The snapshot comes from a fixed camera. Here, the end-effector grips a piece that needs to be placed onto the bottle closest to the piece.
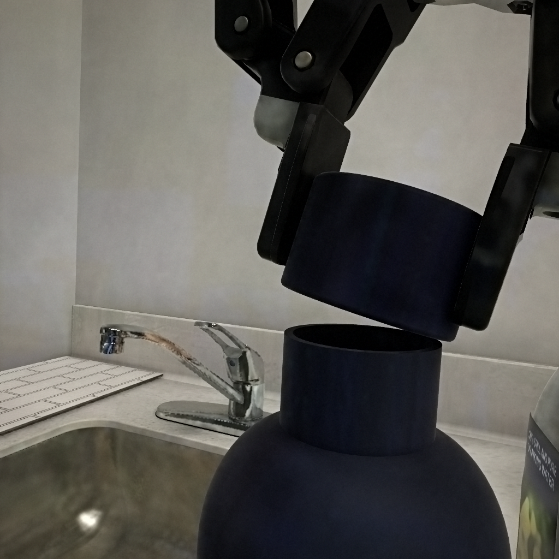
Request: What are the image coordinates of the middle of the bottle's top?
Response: (361, 336)
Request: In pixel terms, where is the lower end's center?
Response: (363, 312)
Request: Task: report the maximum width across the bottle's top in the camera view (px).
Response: 159
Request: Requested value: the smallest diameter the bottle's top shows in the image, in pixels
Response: 27
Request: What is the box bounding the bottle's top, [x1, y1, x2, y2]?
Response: [283, 323, 441, 353]
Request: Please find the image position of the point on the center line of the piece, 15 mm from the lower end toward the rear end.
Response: (384, 252)
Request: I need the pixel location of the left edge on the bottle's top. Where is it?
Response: (284, 330)
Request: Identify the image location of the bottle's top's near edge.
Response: (360, 352)
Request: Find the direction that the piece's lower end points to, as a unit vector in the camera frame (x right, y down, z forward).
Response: [-0.31, 0.95, 0.03]
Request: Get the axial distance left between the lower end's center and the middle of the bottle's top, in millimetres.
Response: 5.5
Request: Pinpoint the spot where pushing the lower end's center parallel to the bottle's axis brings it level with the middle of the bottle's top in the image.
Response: (362, 335)
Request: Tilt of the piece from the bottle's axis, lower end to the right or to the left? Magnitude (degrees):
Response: 14.6° left
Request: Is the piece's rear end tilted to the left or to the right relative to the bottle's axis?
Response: Right
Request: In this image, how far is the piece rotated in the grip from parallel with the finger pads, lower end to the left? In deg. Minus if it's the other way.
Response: -0.3
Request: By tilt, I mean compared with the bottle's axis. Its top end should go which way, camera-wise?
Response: Toward the camera.
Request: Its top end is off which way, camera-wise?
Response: Away from the camera.
